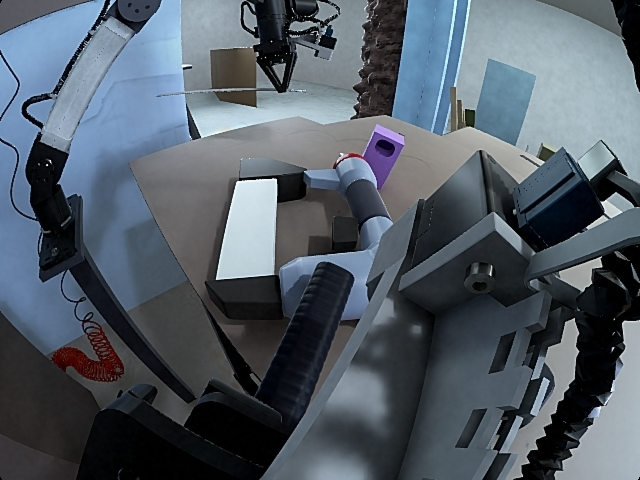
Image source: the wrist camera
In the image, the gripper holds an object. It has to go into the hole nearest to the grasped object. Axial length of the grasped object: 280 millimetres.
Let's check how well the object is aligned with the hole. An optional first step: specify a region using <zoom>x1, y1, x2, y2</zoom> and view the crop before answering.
<zoom>160, 70, 510, 420</zoom>
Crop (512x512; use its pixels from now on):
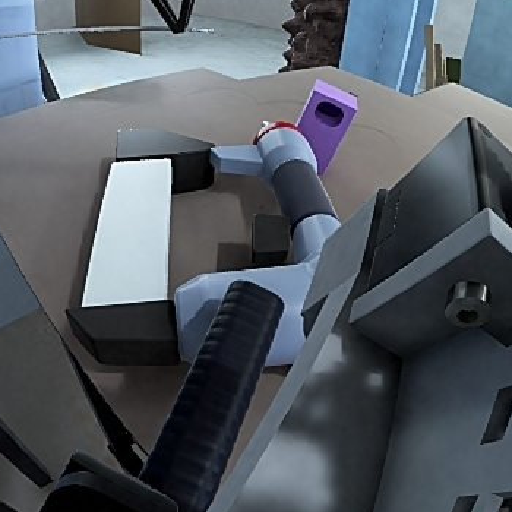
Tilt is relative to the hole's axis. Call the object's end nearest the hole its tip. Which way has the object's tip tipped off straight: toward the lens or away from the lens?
Toward the lens, by 2°.
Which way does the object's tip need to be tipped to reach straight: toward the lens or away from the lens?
Away from the lens, by 2°.
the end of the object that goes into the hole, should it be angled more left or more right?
left
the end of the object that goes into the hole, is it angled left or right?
right
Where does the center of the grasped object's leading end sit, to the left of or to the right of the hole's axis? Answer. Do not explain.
Left
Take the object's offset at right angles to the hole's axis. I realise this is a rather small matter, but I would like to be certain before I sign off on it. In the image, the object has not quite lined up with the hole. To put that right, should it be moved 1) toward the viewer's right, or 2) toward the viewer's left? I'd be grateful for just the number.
1
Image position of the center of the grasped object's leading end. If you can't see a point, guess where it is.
(255, 298)
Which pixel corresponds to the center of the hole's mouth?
(328, 114)
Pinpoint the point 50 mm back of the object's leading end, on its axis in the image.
(221, 383)
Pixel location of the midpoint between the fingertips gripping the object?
(165, 508)
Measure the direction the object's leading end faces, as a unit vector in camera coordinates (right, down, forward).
[0.32, -0.63, 0.71]
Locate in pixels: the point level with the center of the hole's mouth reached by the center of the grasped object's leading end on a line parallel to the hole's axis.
(309, 108)
